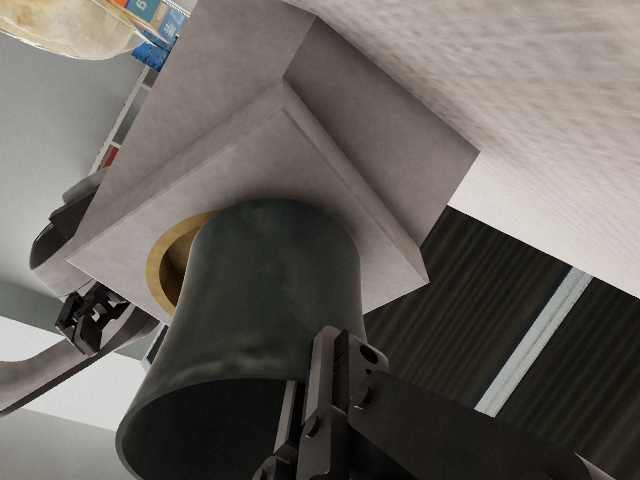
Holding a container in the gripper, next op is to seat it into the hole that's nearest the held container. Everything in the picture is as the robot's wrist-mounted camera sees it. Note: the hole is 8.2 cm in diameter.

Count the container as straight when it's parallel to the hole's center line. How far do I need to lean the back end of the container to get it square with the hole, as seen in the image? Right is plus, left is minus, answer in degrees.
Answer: 2.4°
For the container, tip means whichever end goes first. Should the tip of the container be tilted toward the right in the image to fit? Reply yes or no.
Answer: no
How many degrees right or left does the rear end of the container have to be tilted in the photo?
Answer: 2.4° right.
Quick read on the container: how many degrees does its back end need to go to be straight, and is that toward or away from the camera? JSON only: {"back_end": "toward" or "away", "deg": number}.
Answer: {"back_end": "away", "deg": 2.5}
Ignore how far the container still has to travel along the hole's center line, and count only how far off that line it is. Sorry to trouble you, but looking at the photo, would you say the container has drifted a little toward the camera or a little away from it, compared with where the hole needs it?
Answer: toward
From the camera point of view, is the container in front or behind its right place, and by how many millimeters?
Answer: In front, 16.9 mm
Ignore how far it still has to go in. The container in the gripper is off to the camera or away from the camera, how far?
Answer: To the camera, 16.9 mm.
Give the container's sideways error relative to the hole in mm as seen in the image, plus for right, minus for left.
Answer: +15.9 mm
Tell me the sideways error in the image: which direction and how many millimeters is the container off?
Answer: Right, 15.9 mm
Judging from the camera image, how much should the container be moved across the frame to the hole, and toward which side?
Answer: 15.9 mm toward the left
